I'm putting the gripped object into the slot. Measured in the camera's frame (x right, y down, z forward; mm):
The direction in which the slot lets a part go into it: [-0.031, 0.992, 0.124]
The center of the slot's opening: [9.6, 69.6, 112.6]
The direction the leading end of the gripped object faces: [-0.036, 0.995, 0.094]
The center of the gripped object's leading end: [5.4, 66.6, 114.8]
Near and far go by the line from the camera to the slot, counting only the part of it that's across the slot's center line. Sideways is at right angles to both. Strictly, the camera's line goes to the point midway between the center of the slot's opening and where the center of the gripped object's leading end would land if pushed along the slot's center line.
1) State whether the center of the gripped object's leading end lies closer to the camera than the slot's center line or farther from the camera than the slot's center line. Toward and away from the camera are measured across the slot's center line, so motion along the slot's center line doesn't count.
farther

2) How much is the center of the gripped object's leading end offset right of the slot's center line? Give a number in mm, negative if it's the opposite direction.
-4

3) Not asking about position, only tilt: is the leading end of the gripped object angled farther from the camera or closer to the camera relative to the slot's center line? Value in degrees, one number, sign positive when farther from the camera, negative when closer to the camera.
-1.8

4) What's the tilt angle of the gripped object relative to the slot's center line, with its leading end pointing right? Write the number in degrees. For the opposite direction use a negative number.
-0.1
